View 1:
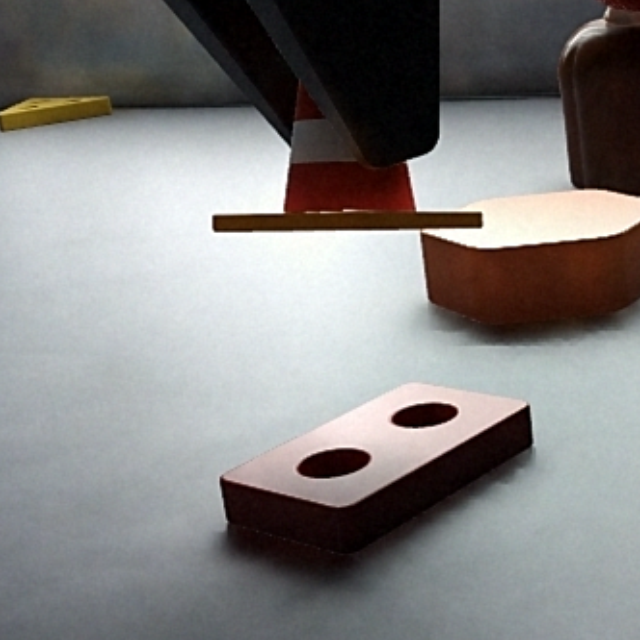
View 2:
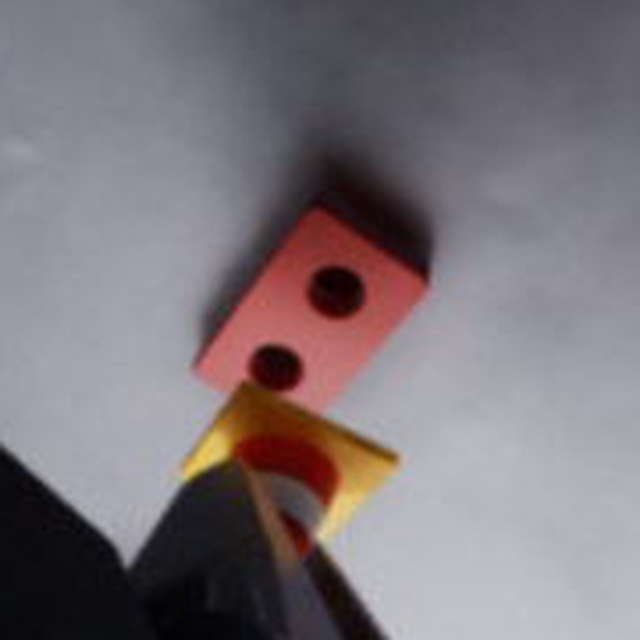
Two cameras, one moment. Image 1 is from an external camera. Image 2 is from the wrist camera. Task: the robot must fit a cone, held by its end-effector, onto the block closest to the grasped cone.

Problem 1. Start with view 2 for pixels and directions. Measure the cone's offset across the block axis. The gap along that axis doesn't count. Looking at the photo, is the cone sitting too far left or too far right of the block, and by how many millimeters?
Too far right, 3.0 mm
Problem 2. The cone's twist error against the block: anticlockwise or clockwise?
The twist error is anticlockwise.
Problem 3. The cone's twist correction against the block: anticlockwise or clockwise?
The twist correction is clockwise.
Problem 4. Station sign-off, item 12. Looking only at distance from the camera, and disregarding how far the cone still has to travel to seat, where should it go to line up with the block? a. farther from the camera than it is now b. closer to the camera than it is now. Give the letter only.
b
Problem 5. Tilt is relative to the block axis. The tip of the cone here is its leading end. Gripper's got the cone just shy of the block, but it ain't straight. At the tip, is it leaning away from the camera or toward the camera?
Toward
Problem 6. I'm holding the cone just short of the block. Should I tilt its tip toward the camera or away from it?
Away from the camera.
